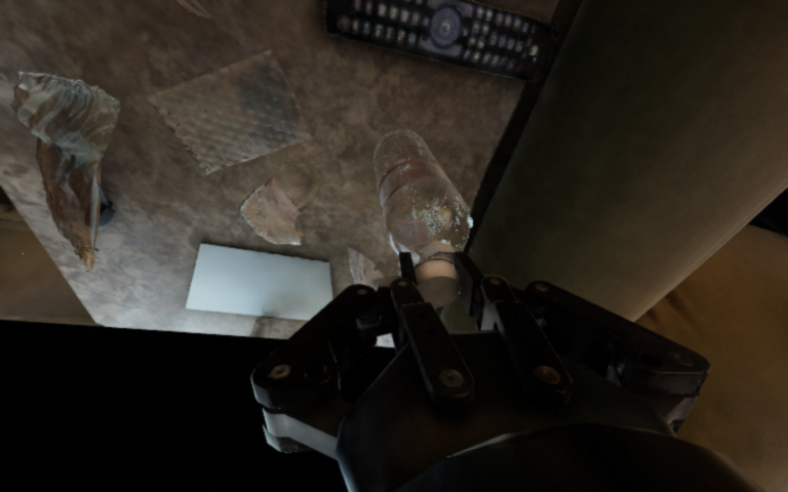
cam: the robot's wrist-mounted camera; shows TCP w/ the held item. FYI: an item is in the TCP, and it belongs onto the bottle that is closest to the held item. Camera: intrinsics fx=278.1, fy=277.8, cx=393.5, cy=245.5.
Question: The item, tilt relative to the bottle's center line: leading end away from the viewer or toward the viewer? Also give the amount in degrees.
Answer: 0°
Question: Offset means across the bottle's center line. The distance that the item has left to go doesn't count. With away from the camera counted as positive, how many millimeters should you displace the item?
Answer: 5.8 mm
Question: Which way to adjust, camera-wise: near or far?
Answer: Far.
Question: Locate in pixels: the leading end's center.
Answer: (432, 275)
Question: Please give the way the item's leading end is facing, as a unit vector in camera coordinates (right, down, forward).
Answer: [-0.11, -0.62, 0.78]
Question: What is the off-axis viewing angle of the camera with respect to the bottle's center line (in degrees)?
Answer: 45°
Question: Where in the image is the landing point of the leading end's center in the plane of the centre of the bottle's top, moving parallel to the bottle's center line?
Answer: (428, 262)
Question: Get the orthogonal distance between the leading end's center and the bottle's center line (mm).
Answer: 8.7 mm
